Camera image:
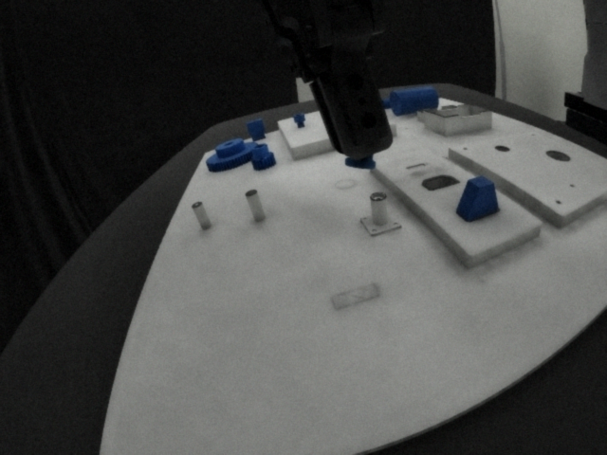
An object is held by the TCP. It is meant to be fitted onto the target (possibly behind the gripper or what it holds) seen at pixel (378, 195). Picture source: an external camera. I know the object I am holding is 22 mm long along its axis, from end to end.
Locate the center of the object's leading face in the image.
(360, 166)
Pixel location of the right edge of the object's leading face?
(375, 168)
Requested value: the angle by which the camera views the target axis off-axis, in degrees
61°
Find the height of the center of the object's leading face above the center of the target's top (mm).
18 mm
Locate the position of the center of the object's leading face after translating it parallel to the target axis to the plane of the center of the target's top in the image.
(364, 199)
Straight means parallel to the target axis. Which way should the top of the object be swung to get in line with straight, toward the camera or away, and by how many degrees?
Toward the camera, 16°
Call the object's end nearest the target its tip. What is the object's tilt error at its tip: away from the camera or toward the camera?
The tip is off by 16° toward the camera.
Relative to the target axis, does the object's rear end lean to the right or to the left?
right
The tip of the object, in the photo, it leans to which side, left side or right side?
left
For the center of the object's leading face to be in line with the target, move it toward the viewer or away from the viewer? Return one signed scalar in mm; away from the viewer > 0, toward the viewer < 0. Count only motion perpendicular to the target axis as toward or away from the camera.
2
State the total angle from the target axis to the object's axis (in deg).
21°
